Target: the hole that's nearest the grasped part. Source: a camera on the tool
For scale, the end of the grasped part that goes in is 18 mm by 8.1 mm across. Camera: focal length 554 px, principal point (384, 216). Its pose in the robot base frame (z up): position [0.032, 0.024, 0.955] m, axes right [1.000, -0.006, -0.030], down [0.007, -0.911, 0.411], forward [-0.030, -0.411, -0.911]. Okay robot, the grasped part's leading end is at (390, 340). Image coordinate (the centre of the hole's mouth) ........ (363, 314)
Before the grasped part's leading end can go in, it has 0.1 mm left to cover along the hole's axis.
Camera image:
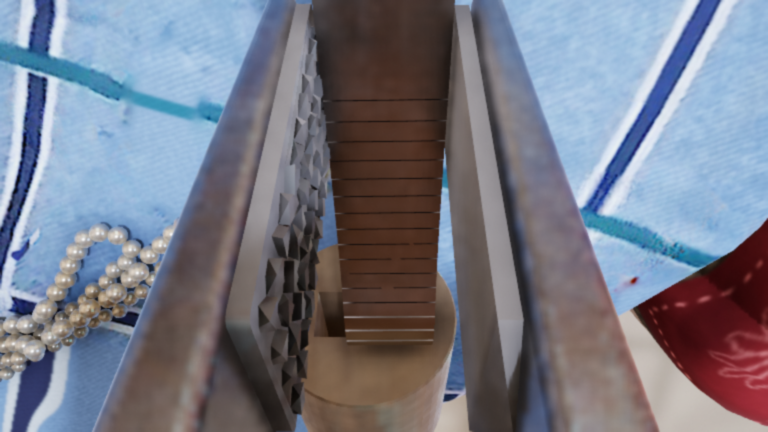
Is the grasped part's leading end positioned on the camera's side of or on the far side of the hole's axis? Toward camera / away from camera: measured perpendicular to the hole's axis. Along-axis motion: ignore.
Camera's side
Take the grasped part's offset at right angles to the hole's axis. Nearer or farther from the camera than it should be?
nearer
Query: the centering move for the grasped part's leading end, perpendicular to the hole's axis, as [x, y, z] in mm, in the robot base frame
[-6.1, 2.9, -5.5]
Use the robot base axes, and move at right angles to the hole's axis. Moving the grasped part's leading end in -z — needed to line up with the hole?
Yes
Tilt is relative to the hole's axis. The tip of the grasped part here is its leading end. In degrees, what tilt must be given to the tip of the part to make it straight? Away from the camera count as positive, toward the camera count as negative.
+13°
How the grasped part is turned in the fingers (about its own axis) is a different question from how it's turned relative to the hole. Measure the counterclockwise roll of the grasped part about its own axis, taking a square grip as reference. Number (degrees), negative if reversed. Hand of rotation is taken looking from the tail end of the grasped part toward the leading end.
1
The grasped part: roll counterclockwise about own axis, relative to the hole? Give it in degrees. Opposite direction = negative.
1
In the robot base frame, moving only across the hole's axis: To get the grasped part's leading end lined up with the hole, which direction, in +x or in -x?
-x
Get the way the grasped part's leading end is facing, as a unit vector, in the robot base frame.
[0.01, -0.97, -0.25]
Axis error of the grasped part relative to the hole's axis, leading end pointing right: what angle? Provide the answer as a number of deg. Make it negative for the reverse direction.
-1
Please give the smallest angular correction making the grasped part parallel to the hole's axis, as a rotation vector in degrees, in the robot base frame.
[13, 0, 0]
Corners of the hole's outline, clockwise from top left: (318, 291), (410, 292), (410, 338), (313, 336)
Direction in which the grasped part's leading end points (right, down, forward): [0.02, 0.78, 0.63]
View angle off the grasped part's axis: 39 degrees
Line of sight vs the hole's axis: 28 degrees
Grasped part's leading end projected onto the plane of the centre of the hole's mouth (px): (390, 340)
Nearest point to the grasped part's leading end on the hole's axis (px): (363, 314)
